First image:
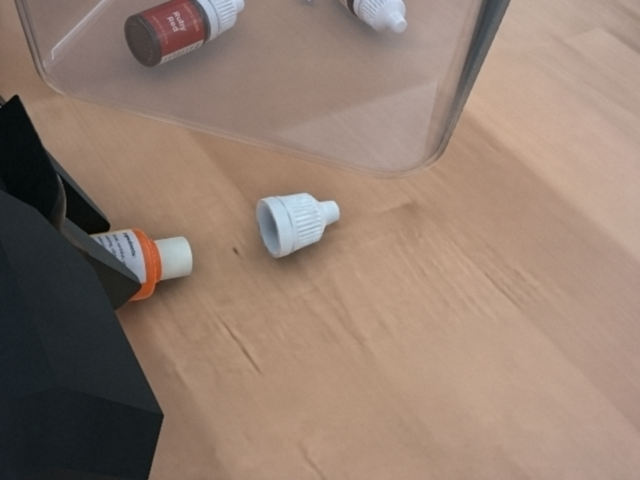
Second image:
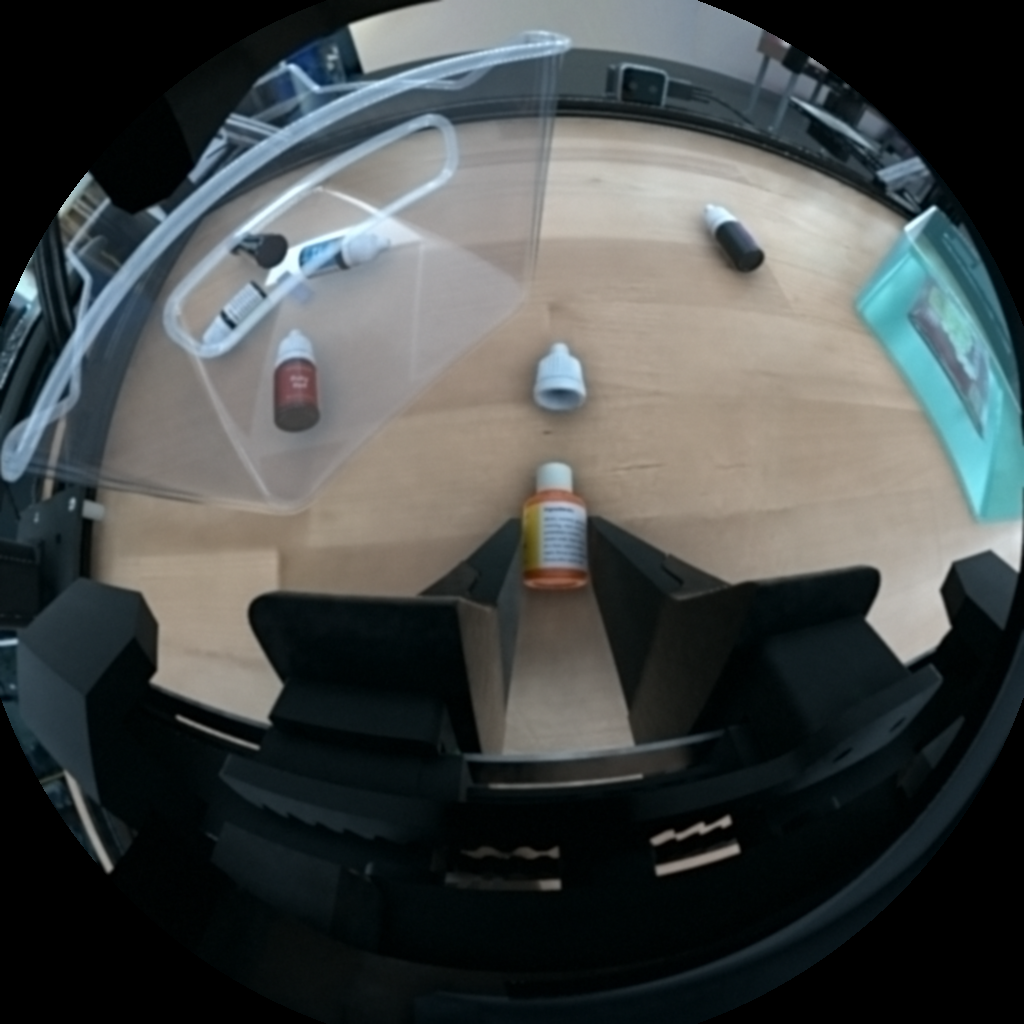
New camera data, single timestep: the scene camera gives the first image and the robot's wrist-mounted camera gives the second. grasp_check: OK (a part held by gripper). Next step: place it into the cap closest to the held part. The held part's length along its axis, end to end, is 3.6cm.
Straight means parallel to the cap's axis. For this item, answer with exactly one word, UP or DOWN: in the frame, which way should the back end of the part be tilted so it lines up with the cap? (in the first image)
DOWN

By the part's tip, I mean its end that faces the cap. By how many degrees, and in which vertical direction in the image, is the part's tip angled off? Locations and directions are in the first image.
6° down

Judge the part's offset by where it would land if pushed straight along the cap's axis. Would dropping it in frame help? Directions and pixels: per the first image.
No

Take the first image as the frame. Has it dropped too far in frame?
Yes

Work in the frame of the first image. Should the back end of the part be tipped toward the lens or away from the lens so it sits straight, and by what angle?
Away from the lens, 9°

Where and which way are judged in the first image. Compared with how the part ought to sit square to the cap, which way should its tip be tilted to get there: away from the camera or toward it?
Toward it

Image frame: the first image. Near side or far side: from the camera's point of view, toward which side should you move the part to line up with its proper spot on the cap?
Near side

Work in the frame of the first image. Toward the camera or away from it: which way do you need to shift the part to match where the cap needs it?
Toward
